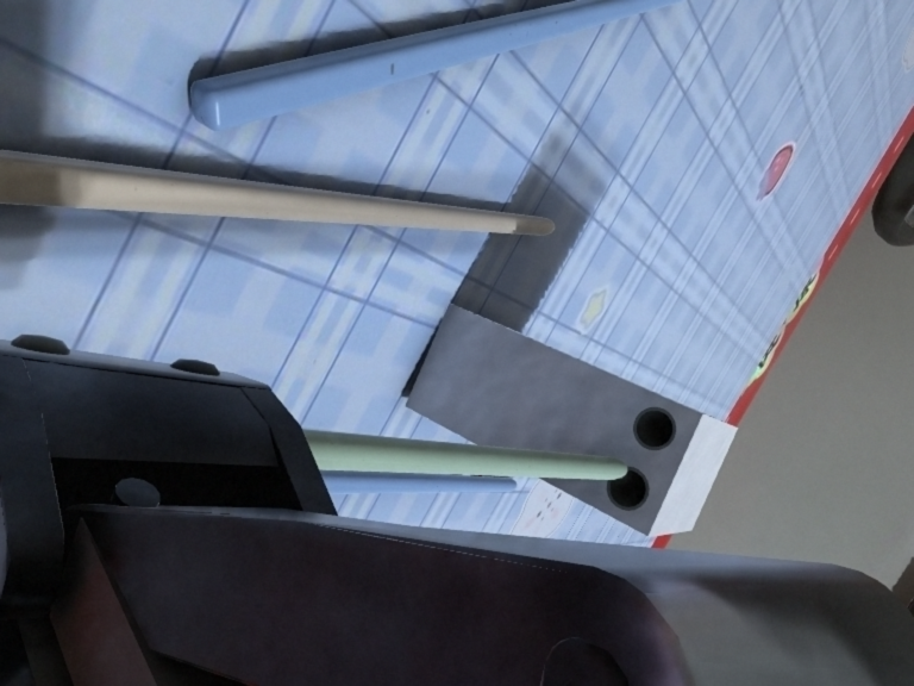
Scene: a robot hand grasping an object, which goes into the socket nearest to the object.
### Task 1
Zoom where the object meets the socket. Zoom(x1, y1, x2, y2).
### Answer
zoom(520, 400, 660, 540)
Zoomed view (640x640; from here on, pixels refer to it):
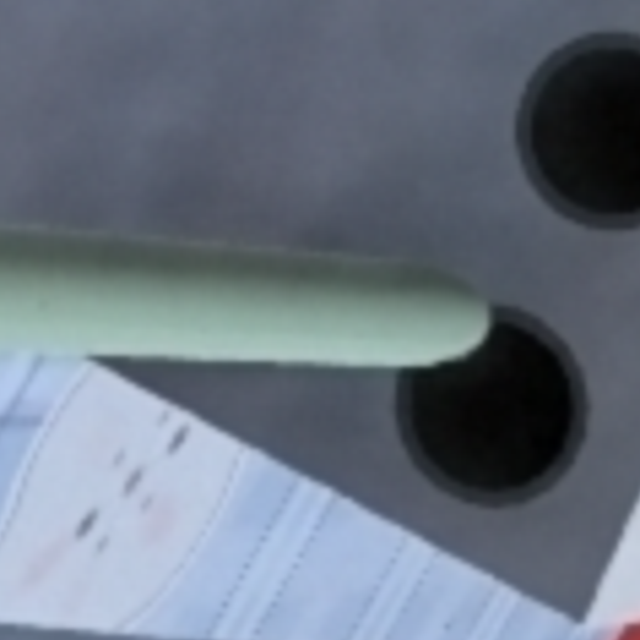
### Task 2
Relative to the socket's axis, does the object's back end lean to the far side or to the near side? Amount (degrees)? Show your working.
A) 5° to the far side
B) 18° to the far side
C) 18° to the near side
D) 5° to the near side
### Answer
If it were straight, the object would be seen about 17° from end-on
It's seen about 35° from end-on
Its back end leans 35 - 17 = 18° to the far side, so its leading end points to the near side
Answer: B
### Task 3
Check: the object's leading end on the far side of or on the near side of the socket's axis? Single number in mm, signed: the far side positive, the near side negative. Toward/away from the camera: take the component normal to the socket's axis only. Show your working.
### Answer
Leading end at (479, 317), socket at (490, 405)
Gap along the axis ≈ 2.0 mm
Pushed straight in, it lands at (491, 318)
Its miss has a component of 2.0 px to the far side
Scale that way ≈ 18.84 px/mm
Offset = 2.0 / 18.84 = 0.1 mm
Answer: 0.1
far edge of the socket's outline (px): (409, 399)
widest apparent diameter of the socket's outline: 172 px
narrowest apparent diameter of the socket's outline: 161 px
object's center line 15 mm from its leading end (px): (302, 306)
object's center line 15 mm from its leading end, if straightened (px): (387, 308)
